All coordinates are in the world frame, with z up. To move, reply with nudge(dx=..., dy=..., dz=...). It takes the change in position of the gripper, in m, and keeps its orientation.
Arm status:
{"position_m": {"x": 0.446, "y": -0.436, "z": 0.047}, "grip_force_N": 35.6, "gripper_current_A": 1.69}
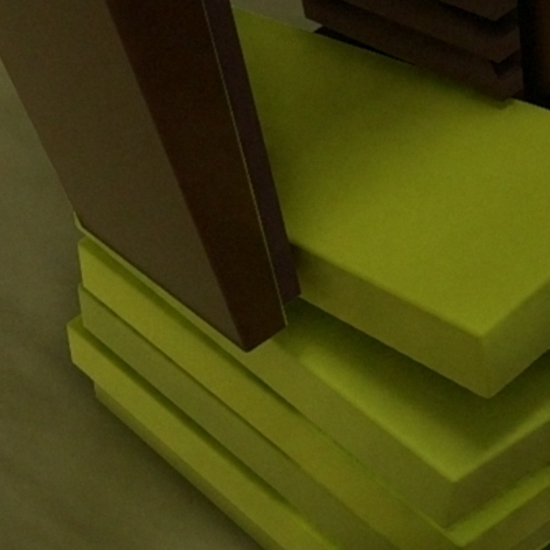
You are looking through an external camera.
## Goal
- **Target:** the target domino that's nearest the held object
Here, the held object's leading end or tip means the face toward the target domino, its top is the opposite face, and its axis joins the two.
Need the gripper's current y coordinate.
-0.436

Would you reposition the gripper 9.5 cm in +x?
nudge(dx=0.095, dy=0.000, dz=0.000)
